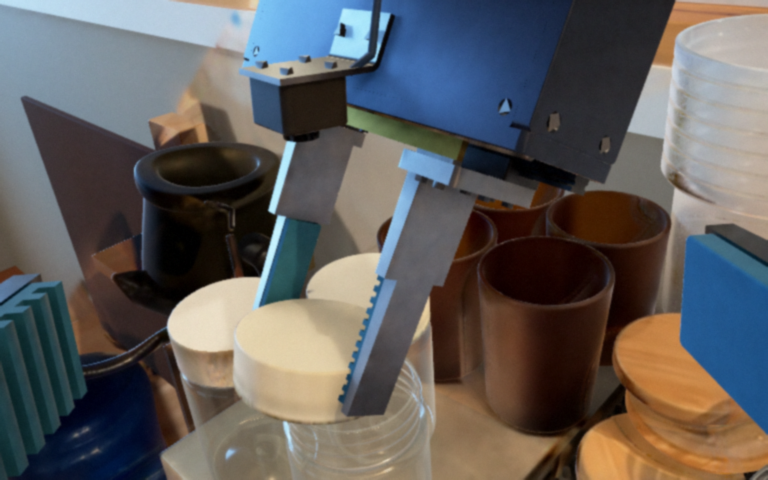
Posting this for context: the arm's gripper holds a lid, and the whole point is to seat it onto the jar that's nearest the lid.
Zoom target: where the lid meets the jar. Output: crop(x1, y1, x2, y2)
crop(90, 120, 450, 480)
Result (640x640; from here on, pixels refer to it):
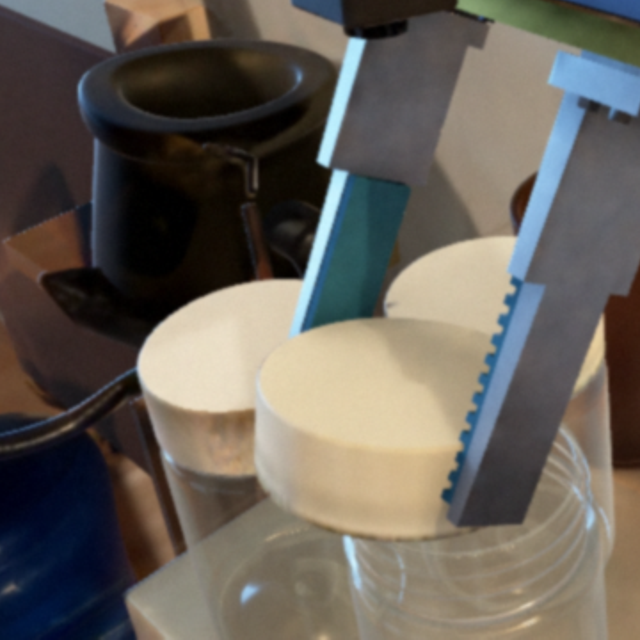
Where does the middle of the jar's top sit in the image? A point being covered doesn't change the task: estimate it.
[464, 468]
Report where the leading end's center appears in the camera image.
[398, 460]
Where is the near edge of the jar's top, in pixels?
[480, 556]
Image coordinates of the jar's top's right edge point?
[582, 448]
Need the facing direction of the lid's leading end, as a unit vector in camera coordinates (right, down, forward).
[-0.09, 0.94, 0.32]
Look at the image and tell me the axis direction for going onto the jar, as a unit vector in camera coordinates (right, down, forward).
[0.07, 0.86, 0.50]
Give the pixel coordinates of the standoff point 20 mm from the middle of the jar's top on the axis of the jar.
[455, 400]
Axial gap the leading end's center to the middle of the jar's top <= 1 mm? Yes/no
no
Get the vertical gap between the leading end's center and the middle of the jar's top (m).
0.0138 m
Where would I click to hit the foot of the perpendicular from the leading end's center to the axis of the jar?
[458, 422]
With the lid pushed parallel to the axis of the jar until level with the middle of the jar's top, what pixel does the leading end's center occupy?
[406, 507]
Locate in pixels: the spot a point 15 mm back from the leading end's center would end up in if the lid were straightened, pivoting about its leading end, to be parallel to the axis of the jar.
[389, 406]
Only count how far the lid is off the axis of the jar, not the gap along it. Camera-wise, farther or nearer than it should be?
Nearer
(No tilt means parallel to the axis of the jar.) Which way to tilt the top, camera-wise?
Toward the camera.
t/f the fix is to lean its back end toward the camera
true
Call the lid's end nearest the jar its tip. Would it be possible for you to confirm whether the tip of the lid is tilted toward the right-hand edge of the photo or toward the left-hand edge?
It is tilted toward the left-hand edge.
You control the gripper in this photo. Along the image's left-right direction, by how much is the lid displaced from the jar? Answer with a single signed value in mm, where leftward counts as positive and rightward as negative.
+14.2 mm
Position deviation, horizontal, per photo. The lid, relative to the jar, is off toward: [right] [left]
Left
